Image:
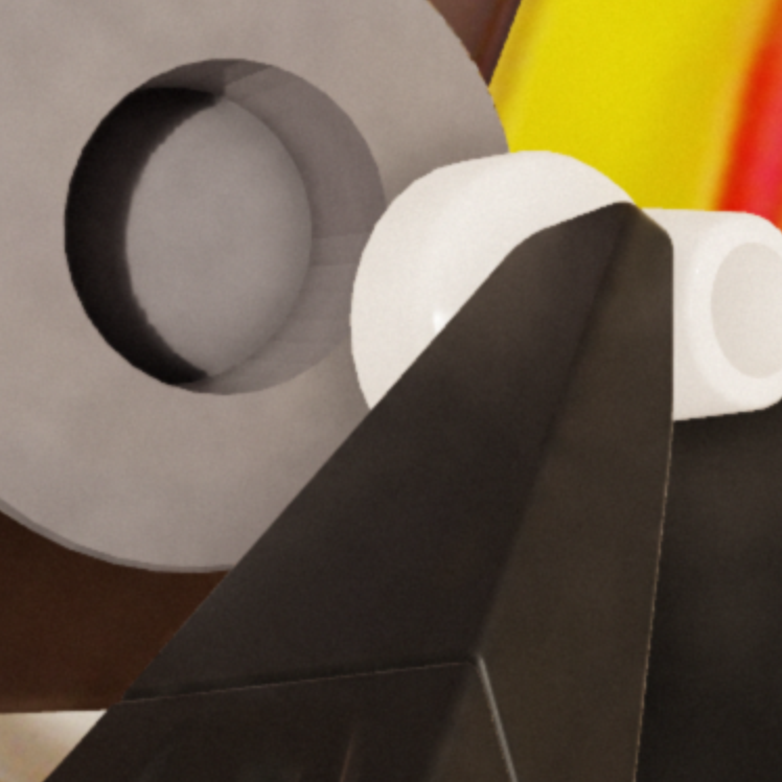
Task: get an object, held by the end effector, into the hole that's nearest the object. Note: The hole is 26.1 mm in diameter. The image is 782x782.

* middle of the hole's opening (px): (234, 223)
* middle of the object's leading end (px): (480, 320)
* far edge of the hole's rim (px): (387, 217)
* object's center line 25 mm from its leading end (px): (718, 311)
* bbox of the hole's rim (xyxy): [64, 59, 386, 393]
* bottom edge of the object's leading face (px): (491, 485)
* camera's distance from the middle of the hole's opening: 11.6 cm
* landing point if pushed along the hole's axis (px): (423, 320)
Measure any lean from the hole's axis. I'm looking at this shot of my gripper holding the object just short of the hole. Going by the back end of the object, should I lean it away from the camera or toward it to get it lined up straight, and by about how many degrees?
Toward the camera, 10°
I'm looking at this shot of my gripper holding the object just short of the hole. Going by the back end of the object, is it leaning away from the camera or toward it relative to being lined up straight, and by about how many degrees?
Away from the camera, 10°
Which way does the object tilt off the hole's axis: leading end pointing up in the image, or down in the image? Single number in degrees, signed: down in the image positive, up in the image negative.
1
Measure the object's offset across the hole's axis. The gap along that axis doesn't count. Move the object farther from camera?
No
